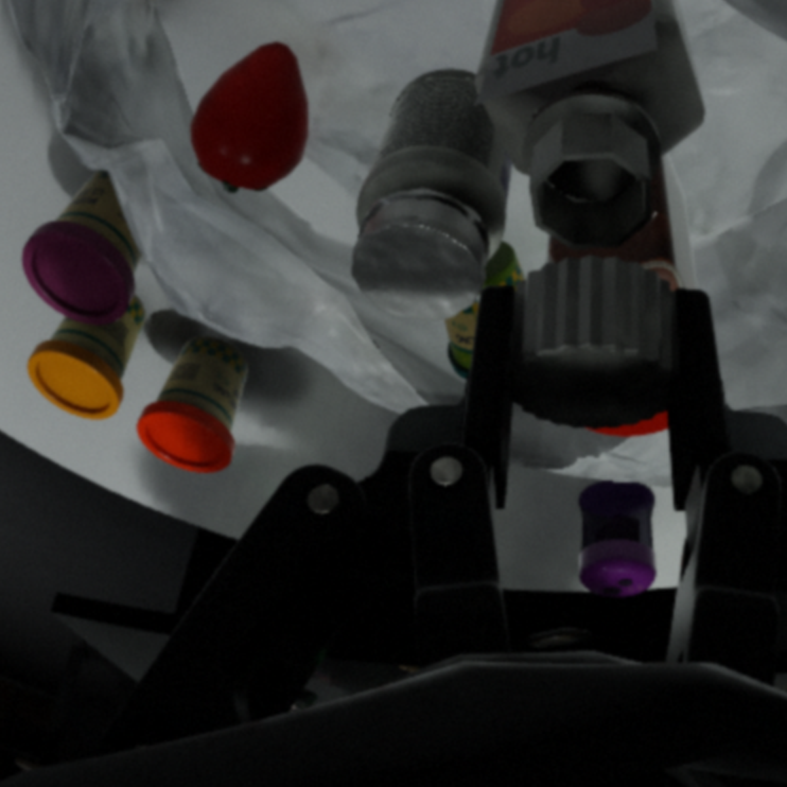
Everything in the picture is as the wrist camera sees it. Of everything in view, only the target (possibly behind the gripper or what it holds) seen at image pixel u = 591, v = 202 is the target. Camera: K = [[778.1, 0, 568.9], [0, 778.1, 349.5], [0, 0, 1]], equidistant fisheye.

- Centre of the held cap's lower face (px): [594, 307]

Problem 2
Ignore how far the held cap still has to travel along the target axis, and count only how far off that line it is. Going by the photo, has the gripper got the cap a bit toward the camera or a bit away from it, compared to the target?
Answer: A bit away from the camera, 6 mm.
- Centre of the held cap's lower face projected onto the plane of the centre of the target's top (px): [594, 222]
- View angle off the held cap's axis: 56°
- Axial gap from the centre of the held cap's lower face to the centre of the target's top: 26 mm
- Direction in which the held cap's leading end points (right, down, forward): [0.03, -0.86, 0.51]

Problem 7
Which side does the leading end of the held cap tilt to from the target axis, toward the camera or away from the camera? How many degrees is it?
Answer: Toward, 11°

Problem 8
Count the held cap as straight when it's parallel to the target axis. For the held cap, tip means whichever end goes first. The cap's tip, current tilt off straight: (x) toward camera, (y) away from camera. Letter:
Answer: x
